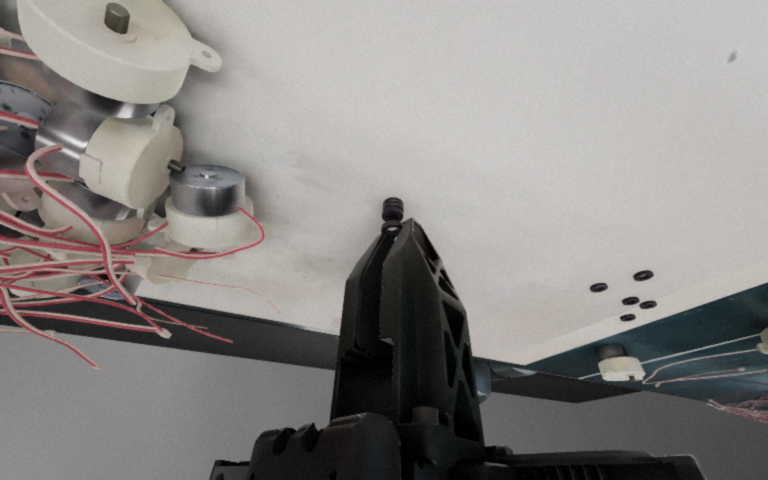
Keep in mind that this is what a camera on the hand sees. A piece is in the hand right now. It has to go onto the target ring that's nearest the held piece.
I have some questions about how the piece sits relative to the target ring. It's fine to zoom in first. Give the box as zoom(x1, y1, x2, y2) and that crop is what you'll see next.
zoom(340, 150, 440, 250)
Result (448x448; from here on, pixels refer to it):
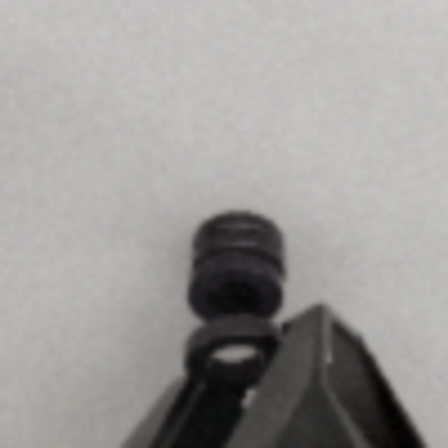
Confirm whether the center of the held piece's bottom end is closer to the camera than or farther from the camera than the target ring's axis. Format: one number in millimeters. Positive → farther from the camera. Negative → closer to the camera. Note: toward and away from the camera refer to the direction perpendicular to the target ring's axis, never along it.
-4.5
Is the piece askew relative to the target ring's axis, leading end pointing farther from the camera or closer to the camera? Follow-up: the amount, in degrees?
closer, 4 deg
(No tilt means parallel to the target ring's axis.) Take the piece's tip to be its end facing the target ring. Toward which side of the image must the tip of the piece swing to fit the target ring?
Right
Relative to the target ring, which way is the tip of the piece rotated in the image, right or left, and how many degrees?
Left, 6 degrees
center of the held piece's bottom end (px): (234, 345)
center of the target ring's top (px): (234, 300)
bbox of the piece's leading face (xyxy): [182, 313, 285, 375]
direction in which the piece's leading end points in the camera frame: [-0.08, -0.83, 0.55]
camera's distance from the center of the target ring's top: 13.6 cm
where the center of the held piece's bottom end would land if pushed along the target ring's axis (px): (235, 268)
